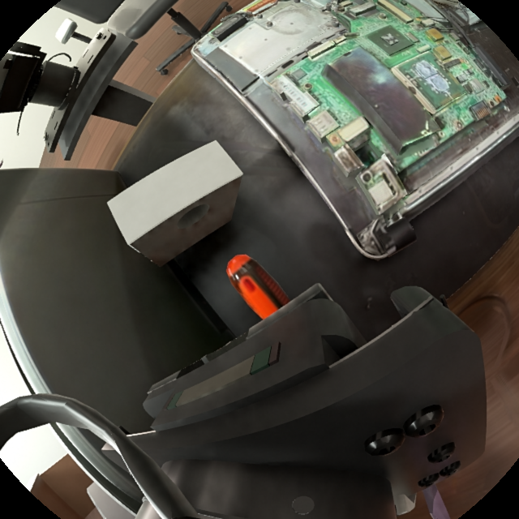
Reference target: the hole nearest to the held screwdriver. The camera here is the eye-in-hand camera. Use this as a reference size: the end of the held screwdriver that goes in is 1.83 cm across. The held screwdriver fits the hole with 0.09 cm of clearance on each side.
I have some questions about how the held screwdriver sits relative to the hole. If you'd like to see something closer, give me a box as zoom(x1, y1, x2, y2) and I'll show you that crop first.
zoom(130, 170, 330, 370)
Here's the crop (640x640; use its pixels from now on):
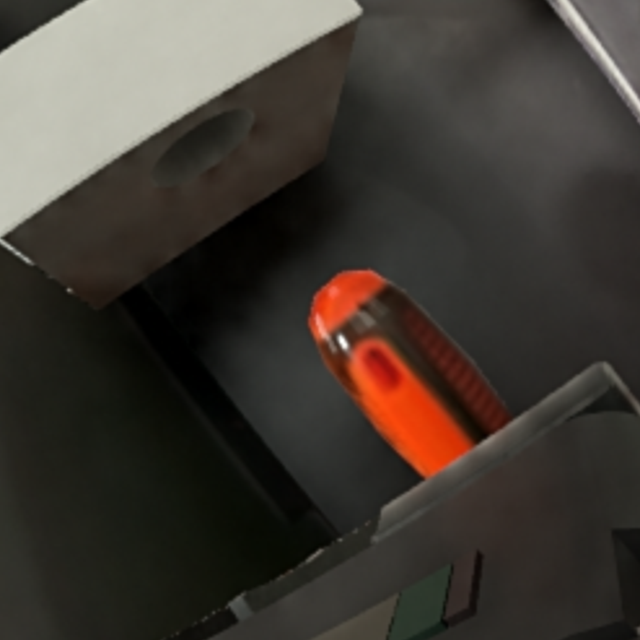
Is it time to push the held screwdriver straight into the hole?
No. Swing the held screwdriver's tail end 5° left and 6° closer to the camera, pivoting on its leading end. Shift the held screwdriver 4.2 mm left and 4.0 mm closer to the camera. Then push it straight in.
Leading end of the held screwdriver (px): (328, 283)
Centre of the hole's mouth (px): (203, 149)
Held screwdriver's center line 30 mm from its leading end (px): (447, 421)
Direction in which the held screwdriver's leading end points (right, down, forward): [-0.65, -0.76, -0.09]
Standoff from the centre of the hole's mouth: 29.5 mm
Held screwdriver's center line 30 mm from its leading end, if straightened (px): (437, 434)
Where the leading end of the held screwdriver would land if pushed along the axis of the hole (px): (228, 141)
